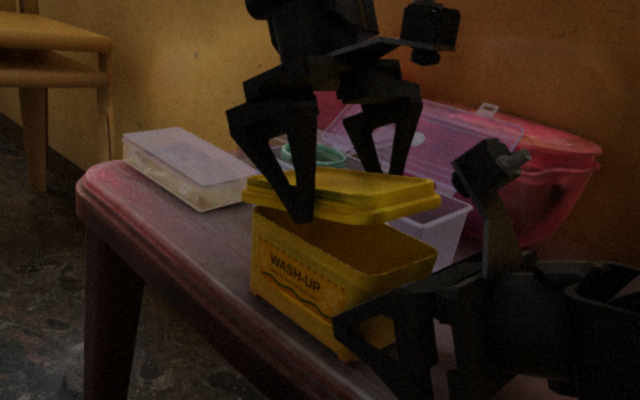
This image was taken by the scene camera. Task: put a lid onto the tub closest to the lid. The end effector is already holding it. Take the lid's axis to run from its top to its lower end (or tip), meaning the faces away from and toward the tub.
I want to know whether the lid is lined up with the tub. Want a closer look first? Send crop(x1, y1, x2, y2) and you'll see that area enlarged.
crop(170, 20, 540, 390)
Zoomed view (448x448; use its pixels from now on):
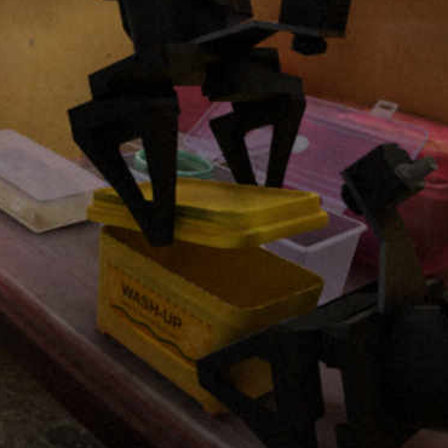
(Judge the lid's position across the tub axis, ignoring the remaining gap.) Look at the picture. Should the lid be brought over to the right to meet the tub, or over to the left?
right
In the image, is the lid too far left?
Yes
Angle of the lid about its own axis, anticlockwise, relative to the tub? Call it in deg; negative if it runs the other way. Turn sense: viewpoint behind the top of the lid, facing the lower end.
-1
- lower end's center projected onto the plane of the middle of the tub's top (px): [196, 249]
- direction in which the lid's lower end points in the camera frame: [0.02, 0.98, 0.19]
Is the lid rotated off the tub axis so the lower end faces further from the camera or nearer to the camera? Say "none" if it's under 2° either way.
nearer
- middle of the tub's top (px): [208, 253]
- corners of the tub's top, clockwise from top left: [90, 226], [184, 210], [334, 281], [243, 314]
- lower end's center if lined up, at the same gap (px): [213, 225]
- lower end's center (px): [201, 221]
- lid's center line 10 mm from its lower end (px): [201, 204]
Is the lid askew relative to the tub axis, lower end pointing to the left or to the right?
right
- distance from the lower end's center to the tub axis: 0.0083 m
